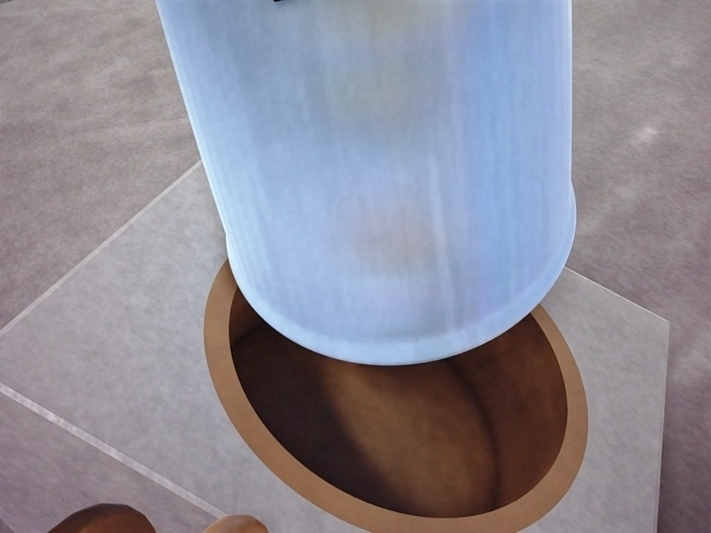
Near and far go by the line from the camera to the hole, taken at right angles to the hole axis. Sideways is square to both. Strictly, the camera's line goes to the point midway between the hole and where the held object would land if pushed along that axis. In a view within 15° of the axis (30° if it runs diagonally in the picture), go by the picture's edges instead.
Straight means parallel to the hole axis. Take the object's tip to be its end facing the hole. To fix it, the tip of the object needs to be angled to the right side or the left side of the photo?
It needs to be angled to the left side.
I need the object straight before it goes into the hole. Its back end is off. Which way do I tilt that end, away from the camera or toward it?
Away from the camera.
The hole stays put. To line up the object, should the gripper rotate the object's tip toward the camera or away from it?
Rotate the tip 21° toward the camera.
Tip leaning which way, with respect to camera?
Away from the camera.
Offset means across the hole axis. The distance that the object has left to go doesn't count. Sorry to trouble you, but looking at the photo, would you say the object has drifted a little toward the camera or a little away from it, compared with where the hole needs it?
away
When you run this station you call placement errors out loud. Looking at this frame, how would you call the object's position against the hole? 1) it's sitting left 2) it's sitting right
1
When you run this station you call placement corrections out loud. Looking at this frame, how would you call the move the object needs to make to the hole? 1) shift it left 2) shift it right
2
